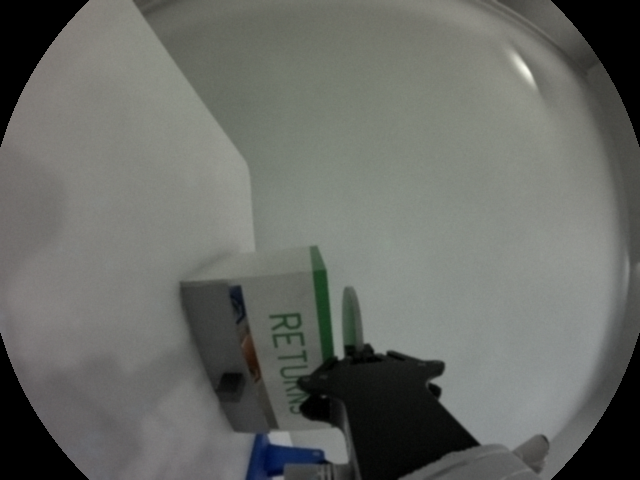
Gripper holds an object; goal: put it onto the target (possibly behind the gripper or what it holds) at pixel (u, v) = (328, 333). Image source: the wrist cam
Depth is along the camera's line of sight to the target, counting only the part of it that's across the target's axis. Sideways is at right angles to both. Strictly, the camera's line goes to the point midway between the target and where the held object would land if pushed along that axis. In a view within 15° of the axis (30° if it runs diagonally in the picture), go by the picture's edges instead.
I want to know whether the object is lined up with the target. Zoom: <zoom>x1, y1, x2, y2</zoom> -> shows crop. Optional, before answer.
<zoom>140, 120, 500, 480</zoom>
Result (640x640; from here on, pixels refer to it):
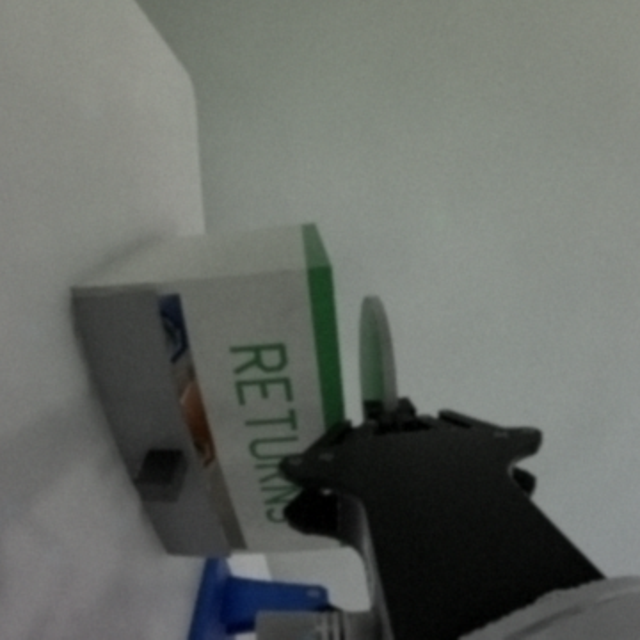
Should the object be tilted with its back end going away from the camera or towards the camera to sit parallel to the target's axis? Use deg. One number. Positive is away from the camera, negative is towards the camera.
0
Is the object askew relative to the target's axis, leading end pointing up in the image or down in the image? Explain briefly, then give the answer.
Leading end at (369, 386)
10 mm back along its center line: (386, 385)
If it were straight, that would be at (386, 383)
The difference has a component of 1.3 px down in the image
At about 1.72 px/mm, that's 1.3 / 1.72 = 0.8 mm
Its back end leans asin(0.8 / 10) = 5° that way, so its leading end points up in the image
So: Up
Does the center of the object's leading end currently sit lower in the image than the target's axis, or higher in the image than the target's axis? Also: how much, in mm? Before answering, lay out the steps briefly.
Leading end at (369, 386), target at (335, 379)
Gap along the axis ≈ 17.8 mm
Pushed straight on, it lands at (337, 390)
Its miss has a component of 12.0 px down in the image
Scale that way ≈ 1.69 px/mm
Offset = 12.0 / 1.69 = 7.1 mm
So: Lower, 7.1 mm
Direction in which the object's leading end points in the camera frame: [-1.00, 0.04, -0.02]
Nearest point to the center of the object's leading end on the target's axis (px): (364, 375)
